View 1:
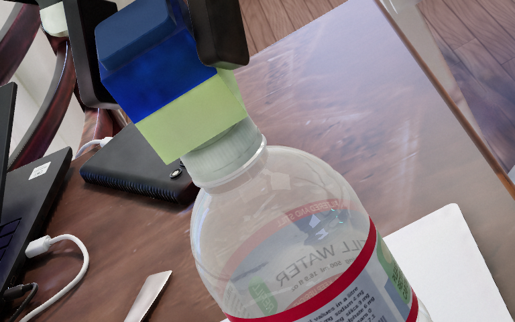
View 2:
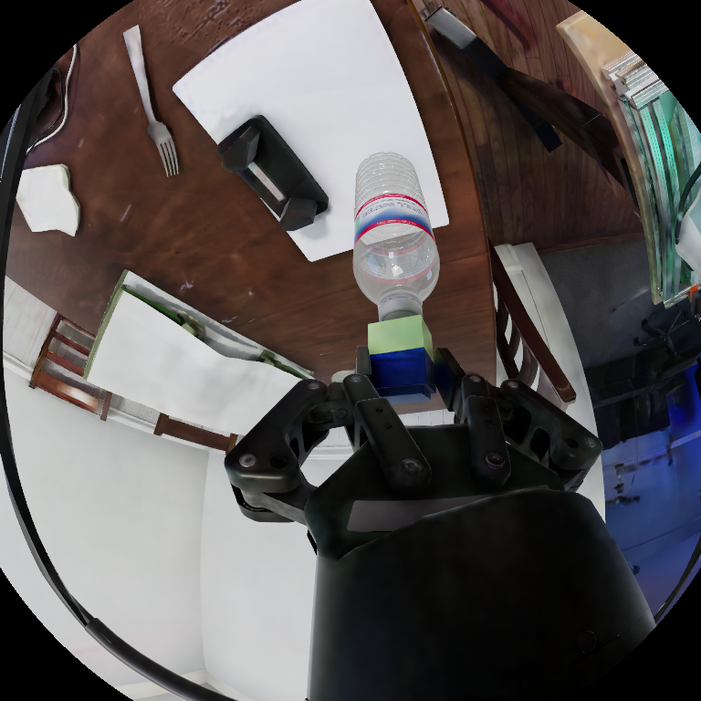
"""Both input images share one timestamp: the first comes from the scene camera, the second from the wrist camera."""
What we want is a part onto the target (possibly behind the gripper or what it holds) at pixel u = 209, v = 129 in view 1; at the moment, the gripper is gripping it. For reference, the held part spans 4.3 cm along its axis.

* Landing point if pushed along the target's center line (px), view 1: (209, 130)

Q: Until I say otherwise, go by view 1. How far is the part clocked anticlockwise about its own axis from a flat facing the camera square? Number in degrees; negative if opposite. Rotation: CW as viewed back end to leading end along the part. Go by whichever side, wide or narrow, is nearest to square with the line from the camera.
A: -11

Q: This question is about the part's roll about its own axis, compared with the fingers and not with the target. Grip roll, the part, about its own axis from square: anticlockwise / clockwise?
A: Anticlockwise
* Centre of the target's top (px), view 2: (401, 321)
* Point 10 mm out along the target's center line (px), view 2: (402, 335)
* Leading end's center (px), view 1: (200, 117)

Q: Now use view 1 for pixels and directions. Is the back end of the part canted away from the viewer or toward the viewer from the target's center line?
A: Toward

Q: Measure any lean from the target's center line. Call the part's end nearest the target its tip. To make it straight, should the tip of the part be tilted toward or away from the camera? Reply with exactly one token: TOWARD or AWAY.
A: TOWARD
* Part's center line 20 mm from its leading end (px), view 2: (403, 360)
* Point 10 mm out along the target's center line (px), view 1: (194, 106)
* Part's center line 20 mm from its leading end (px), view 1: (169, 74)

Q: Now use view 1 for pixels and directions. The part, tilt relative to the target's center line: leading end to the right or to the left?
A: Right
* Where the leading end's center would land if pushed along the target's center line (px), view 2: (400, 322)
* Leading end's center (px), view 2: (401, 329)
